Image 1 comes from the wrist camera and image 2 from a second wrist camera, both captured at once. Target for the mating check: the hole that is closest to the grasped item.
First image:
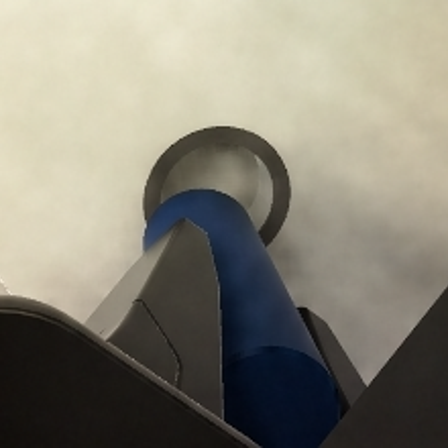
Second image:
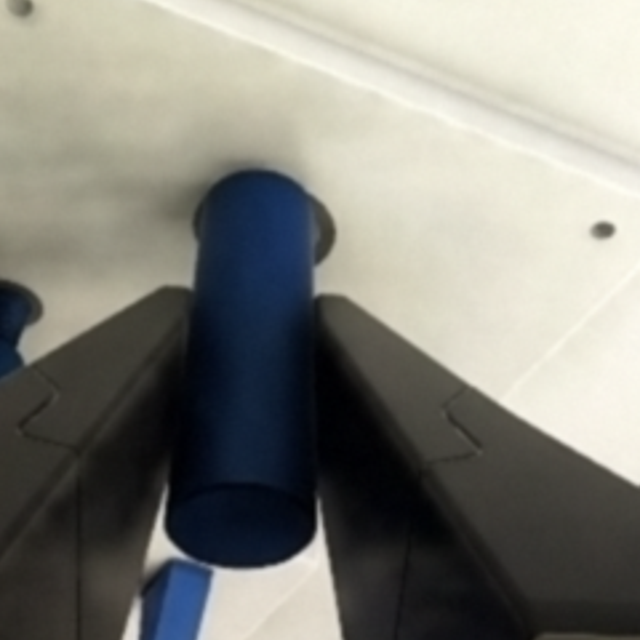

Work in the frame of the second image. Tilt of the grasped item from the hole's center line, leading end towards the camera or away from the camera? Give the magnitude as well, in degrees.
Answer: away, 3 degrees

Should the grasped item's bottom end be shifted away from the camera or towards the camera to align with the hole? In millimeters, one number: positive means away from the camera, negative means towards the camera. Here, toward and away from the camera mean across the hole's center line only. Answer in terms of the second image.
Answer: 6.3

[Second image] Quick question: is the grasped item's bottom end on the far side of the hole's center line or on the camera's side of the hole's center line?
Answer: camera's side

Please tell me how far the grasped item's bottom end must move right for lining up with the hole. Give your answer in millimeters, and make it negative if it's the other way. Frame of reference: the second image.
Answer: 1.3

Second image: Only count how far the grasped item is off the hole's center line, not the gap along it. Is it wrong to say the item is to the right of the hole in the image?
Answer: Yes

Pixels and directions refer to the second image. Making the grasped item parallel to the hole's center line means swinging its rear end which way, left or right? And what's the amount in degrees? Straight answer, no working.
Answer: left, 3 degrees

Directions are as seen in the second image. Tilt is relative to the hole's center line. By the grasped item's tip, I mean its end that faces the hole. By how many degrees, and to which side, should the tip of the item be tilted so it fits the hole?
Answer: 3° to the right

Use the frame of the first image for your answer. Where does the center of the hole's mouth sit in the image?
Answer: (217, 199)

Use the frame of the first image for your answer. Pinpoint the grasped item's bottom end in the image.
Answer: (198, 240)

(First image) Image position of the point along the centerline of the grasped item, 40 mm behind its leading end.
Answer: (249, 376)

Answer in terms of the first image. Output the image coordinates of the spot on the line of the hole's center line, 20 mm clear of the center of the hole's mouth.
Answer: (254, 251)

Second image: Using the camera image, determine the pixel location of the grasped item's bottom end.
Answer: (258, 208)

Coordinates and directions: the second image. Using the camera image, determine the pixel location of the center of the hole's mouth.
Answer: (264, 231)

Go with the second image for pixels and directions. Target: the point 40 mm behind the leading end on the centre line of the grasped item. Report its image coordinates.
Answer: (244, 453)

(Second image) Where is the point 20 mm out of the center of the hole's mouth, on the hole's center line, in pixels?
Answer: (250, 340)

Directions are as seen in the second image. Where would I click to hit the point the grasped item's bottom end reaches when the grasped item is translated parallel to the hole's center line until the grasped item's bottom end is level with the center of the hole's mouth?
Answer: (259, 201)

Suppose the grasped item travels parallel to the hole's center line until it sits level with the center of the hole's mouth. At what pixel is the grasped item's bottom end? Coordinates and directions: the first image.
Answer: (196, 236)

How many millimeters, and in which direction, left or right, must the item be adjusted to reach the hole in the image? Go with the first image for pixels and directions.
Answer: 3.1 mm, right

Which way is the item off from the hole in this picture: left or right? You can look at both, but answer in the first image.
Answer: left
